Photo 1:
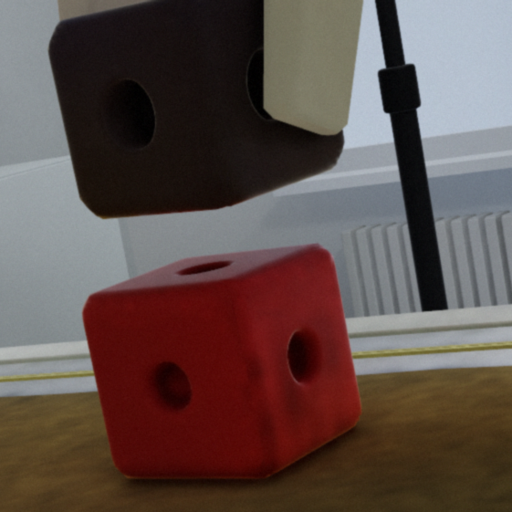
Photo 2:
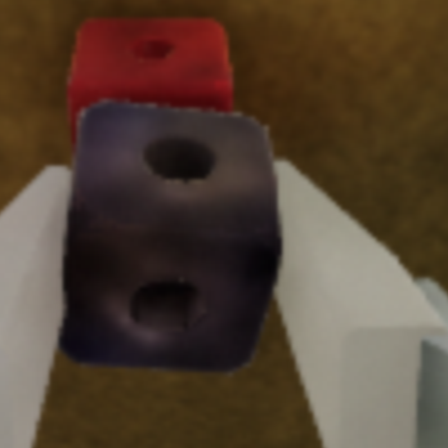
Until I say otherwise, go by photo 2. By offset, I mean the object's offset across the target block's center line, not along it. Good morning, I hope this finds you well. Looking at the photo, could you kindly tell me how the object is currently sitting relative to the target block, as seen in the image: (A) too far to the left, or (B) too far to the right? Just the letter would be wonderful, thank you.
B

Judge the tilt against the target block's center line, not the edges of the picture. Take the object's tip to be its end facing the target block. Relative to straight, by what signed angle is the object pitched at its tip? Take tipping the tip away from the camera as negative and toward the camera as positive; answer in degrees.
+2°

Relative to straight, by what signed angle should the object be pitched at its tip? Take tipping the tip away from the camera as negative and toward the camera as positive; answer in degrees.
-2°

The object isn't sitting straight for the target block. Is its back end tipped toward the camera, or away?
Away

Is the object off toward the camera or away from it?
toward

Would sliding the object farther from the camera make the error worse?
No

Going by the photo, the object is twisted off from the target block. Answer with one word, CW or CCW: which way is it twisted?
CW

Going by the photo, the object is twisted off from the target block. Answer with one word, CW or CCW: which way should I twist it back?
CCW

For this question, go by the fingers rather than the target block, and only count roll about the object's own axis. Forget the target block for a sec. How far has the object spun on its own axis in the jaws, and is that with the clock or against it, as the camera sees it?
9 degrees with the clock

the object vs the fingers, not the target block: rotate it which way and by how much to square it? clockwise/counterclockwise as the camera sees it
counterclockwise, 9°
